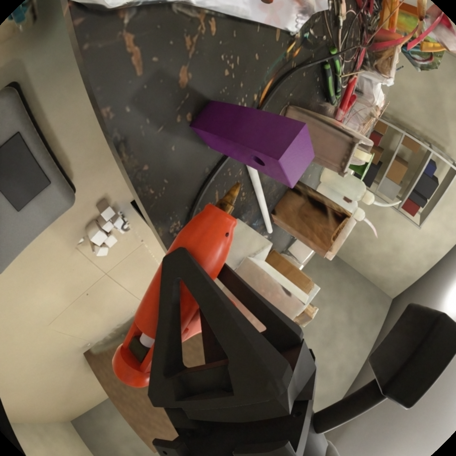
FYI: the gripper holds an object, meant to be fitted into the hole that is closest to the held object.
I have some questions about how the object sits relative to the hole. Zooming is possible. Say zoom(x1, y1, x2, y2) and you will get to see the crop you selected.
zoom(160, 120, 280, 240)
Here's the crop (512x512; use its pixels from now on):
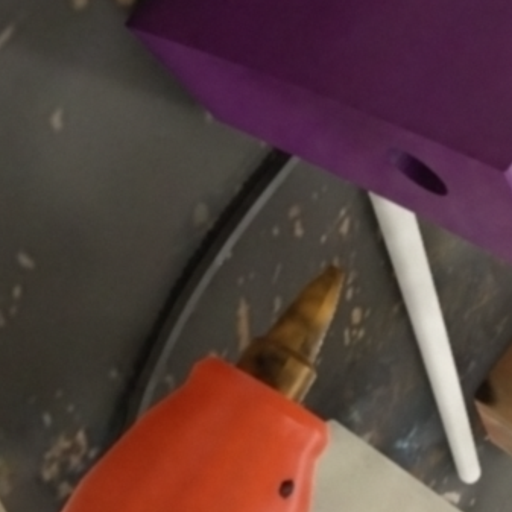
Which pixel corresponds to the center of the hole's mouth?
[416, 171]
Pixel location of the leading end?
[336, 268]
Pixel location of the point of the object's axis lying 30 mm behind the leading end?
[223, 458]
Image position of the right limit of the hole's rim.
[447, 194]
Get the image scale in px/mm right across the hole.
6.7
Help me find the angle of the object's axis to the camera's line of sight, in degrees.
79°
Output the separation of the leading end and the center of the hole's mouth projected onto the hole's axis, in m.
0.0206 m
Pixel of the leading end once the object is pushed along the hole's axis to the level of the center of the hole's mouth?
[423, 154]
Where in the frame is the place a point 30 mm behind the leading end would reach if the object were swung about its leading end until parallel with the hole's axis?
[205, 445]
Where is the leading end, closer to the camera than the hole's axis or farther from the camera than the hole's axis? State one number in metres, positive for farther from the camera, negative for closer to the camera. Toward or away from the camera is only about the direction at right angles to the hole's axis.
-0.0091
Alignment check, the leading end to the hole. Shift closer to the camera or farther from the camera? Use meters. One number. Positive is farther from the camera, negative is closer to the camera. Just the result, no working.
0.0091
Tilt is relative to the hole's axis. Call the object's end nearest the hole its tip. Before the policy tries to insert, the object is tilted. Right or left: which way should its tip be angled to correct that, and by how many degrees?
Right, 6 degrees
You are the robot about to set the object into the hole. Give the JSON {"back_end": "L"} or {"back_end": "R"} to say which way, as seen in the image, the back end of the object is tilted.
{"back_end": "R"}
